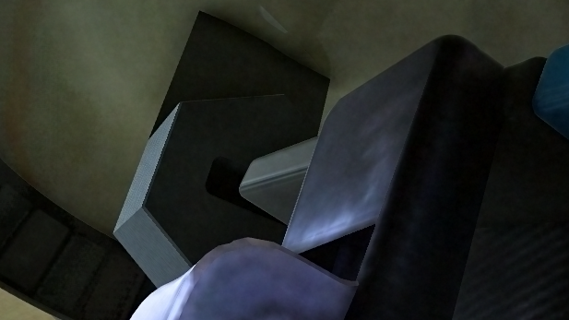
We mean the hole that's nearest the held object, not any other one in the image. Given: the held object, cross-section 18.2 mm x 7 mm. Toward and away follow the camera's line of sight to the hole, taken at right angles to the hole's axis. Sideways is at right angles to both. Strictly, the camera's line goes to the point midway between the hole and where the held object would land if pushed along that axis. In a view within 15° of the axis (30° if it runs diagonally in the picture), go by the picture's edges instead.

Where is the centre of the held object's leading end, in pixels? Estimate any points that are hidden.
[288, 203]
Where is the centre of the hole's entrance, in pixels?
[255, 191]
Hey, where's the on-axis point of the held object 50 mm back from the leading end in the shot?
[516, 154]
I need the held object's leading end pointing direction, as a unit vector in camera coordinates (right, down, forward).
[-0.40, 0.16, 0.90]
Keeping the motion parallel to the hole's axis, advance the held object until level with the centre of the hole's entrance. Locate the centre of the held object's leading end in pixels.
[243, 228]
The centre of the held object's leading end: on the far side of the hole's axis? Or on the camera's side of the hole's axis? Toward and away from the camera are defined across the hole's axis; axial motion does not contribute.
Camera's side
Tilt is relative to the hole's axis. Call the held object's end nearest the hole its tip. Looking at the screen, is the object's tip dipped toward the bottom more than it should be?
No
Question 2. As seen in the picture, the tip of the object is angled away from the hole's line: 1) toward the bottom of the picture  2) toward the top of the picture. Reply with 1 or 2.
2
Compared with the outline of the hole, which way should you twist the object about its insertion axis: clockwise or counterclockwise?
Twist it counterclockwise.
